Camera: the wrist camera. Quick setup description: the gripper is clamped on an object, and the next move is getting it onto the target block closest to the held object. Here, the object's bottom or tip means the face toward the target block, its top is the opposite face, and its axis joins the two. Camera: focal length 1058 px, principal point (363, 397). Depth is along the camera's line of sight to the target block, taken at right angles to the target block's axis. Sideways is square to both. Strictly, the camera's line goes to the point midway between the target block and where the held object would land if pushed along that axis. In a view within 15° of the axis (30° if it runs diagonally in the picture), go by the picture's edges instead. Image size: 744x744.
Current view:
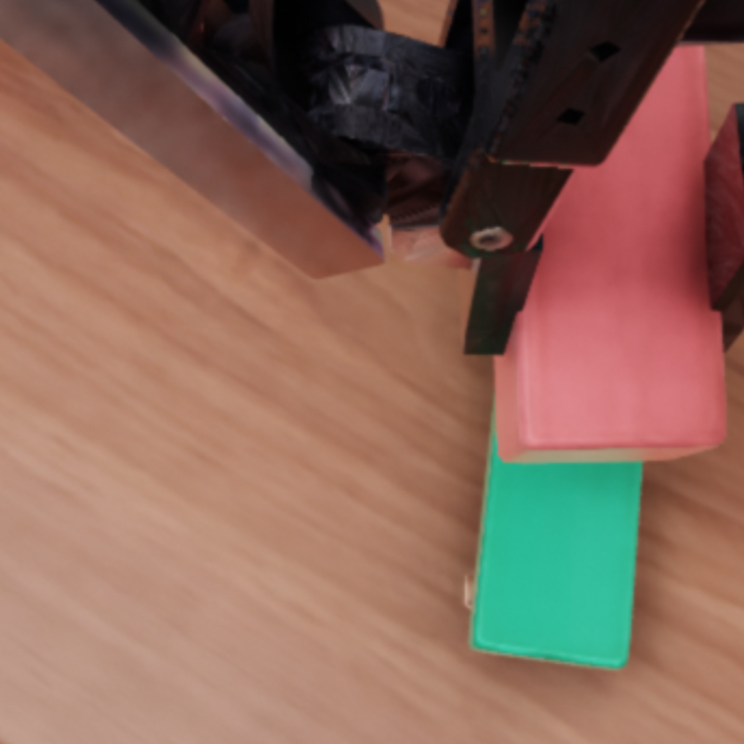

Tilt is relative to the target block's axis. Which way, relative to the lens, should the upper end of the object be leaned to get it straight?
Away from the lens
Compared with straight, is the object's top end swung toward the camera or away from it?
The top end is swung toward the camera.
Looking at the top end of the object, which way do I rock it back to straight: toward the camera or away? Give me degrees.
Away from the camera, 6.5°
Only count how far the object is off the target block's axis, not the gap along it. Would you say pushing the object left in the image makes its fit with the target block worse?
Yes
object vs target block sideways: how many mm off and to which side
9.1 mm, left
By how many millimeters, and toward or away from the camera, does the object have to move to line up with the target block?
12.8 mm toward the camera.
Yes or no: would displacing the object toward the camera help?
Yes
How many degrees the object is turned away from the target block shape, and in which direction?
8.2° counterclockwise
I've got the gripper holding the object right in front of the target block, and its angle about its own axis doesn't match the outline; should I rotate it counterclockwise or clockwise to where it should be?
Rotate it 8.2° clockwise.
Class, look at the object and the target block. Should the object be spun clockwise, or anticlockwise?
clockwise
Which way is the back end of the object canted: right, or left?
It's canted right.
